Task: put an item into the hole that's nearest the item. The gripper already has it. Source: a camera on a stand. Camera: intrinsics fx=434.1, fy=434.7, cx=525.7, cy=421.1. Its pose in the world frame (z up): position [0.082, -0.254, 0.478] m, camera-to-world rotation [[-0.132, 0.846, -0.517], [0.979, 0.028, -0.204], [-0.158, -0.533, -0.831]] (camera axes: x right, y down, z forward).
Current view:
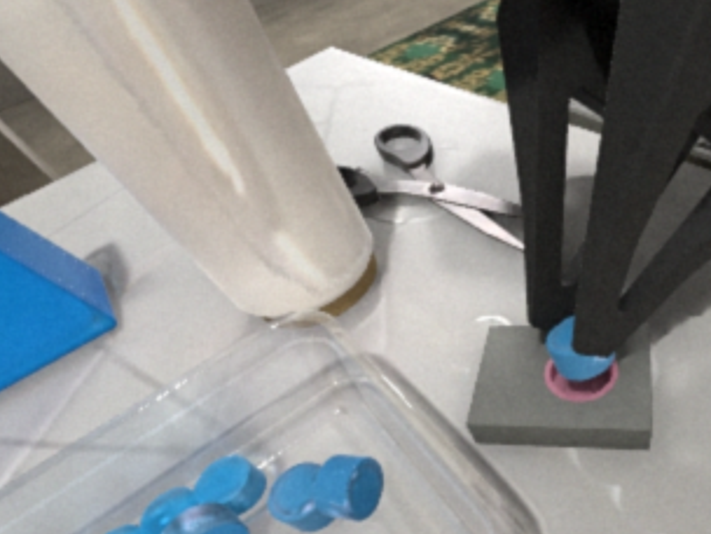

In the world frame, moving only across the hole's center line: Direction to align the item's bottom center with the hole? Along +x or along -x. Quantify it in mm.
+x, 2.0 mm
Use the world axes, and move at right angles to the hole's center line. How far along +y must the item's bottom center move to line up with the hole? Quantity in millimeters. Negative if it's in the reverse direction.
-1.6
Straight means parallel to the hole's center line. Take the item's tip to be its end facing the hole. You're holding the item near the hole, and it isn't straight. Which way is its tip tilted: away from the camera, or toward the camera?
toward
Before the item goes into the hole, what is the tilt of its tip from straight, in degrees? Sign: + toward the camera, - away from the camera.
+11°
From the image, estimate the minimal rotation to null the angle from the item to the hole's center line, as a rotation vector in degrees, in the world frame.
[-14, 9, 0]
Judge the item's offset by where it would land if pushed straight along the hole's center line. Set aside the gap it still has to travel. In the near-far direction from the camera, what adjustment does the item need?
Move it nearer the camera.
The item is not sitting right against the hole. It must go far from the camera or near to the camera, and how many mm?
Near to the camera, by 1.8 mm.
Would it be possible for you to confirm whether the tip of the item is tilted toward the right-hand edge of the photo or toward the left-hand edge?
It is tilted toward the right-hand edge.
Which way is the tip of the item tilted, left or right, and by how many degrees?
Right, 12 degrees
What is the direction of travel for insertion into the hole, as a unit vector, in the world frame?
[0.00, 0.00, -1.00]
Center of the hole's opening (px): (580, 371)
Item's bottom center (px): (585, 360)
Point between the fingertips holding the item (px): (566, 342)
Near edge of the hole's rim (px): (582, 396)
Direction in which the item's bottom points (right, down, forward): [0.36, 0.65, 0.67]
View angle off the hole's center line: 39°
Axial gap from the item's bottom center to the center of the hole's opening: 2.9 mm
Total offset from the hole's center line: 2.6 mm
